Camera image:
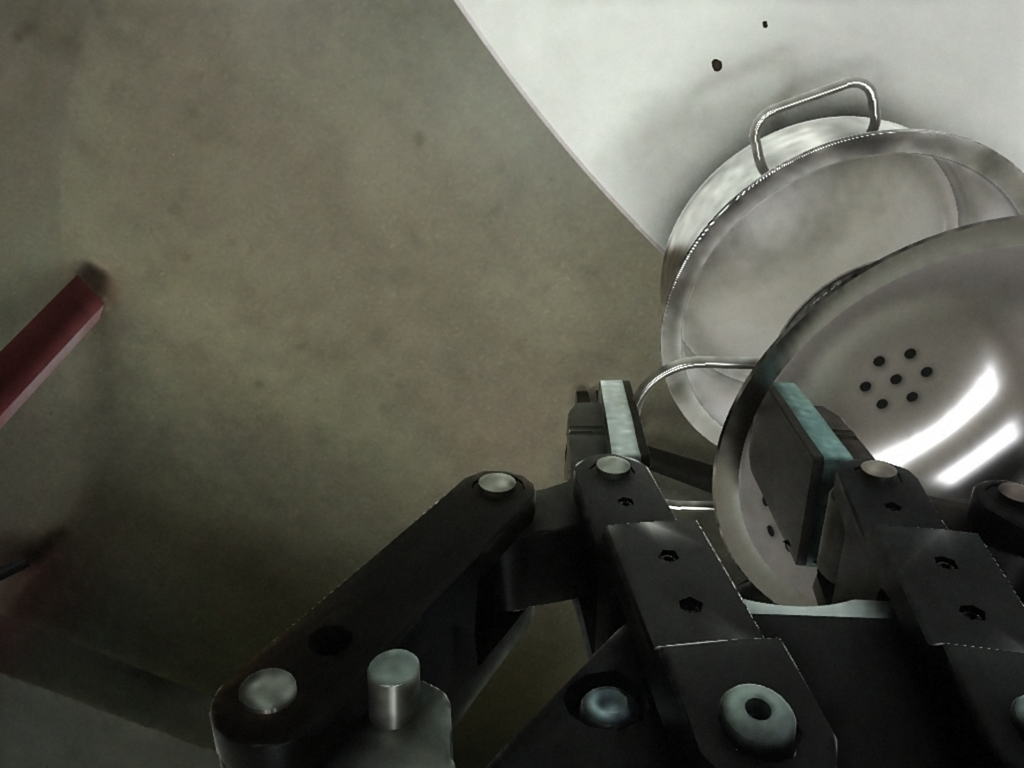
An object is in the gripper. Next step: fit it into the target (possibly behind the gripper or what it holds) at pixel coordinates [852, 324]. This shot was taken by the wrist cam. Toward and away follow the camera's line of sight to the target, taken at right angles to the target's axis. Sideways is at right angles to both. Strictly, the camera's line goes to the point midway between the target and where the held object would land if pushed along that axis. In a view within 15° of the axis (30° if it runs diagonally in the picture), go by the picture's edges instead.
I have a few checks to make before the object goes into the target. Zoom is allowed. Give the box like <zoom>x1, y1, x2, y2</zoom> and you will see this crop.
<zoom>454, 20, 1024, 590</zoom>
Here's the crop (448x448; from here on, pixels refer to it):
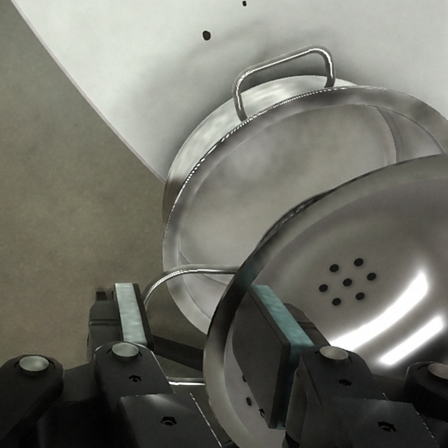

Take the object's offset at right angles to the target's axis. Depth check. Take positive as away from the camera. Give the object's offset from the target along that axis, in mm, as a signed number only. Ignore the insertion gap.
+2

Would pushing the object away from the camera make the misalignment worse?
Yes

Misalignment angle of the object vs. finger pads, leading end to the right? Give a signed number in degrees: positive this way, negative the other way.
-2

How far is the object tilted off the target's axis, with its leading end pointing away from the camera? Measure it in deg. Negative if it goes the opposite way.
+4

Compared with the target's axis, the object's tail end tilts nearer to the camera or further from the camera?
Nearer

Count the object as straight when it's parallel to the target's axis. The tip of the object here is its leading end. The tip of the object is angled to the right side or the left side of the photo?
It is angled to the left side.

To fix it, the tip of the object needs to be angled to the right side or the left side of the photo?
It needs to be angled to the right side.

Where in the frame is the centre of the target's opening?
(313, 239)

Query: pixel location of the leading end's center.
(337, 271)

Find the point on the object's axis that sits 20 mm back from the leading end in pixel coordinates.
(367, 304)

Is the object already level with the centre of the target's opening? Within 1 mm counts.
No

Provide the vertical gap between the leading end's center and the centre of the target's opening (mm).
18

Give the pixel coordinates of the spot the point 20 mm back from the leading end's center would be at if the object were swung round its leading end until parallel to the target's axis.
(366, 309)

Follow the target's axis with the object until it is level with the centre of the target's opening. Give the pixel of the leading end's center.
(315, 242)

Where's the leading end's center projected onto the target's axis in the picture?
(335, 267)

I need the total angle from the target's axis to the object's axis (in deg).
4
